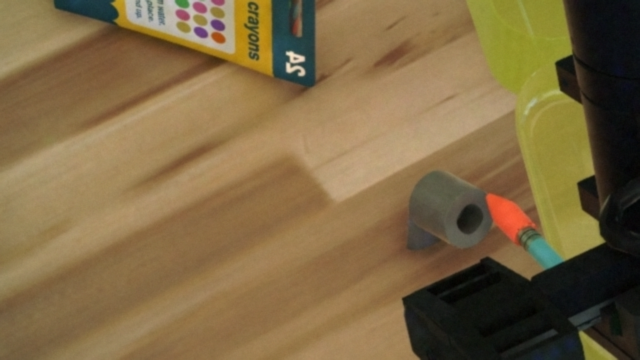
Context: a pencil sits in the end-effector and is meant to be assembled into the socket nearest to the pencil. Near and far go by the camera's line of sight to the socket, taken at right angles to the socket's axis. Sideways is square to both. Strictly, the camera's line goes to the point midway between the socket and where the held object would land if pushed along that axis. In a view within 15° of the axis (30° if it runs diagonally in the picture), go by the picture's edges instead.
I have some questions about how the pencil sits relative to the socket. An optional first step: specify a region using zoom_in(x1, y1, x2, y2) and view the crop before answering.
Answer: zoom_in(440, 120, 580, 260)
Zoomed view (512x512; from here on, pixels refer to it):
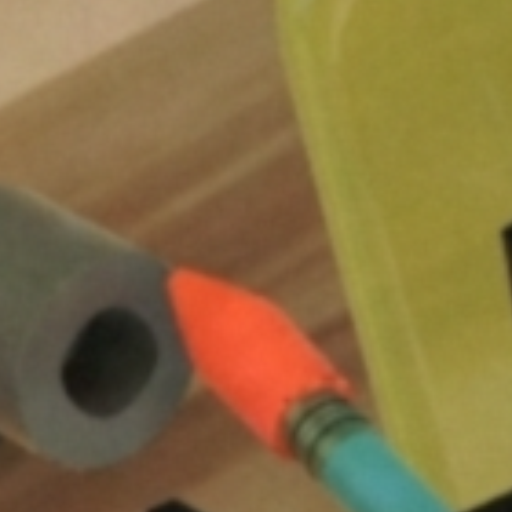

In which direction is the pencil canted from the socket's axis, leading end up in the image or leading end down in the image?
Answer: up

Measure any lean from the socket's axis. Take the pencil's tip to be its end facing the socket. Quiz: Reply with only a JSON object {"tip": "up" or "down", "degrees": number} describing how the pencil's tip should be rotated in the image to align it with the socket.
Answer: {"tip": "down", "degrees": 13.6}

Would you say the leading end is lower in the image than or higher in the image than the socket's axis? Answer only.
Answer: higher

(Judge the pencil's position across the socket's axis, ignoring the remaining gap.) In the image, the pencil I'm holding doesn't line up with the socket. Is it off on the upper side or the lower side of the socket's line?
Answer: upper
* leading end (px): (193, 294)
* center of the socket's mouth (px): (109, 362)
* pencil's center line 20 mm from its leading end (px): (296, 403)
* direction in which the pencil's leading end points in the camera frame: [-0.45, -0.53, 0.72]
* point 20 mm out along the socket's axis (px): (232, 429)
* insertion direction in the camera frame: [-0.55, -0.32, 0.77]

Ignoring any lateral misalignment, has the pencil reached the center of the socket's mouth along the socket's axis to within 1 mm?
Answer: no
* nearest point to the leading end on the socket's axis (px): (147, 383)
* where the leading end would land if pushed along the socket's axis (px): (154, 274)
